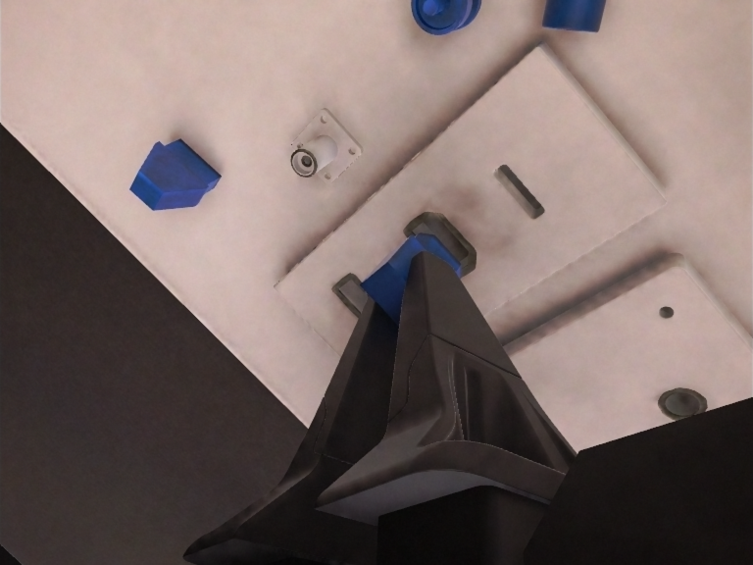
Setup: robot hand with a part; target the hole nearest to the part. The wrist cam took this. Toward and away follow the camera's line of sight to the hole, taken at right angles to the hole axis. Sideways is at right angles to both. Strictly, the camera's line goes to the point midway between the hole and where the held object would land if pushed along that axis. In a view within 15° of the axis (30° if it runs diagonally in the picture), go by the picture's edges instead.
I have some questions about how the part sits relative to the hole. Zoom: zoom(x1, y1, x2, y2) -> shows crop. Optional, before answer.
zoom(340, 190, 500, 350)
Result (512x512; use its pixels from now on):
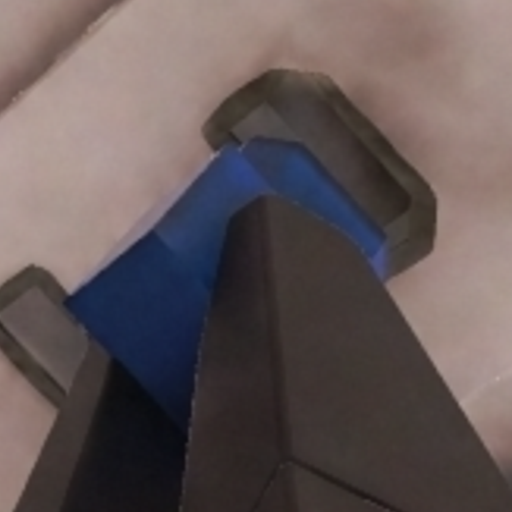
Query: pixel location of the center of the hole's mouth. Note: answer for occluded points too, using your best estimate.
(329, 176)
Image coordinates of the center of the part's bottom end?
(312, 215)
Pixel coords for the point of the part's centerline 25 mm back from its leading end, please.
(198, 361)
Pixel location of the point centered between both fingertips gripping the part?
(233, 275)
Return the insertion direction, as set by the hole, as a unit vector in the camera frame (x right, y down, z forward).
[0.35, -0.48, 0.80]
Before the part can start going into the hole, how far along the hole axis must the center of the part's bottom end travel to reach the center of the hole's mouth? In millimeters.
8 mm
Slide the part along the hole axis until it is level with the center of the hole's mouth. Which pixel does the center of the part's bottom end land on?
(336, 175)
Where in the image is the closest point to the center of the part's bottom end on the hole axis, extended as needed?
(305, 216)
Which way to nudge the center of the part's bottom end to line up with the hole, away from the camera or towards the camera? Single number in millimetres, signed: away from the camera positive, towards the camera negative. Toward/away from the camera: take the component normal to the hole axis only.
+1
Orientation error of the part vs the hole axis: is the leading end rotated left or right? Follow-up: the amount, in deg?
right, 4°
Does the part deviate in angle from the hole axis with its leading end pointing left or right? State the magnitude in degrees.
right, 4°
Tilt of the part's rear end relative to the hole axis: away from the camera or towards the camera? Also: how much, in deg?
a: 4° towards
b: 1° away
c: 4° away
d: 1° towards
c
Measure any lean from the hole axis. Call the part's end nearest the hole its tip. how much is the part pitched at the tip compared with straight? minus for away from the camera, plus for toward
+4°
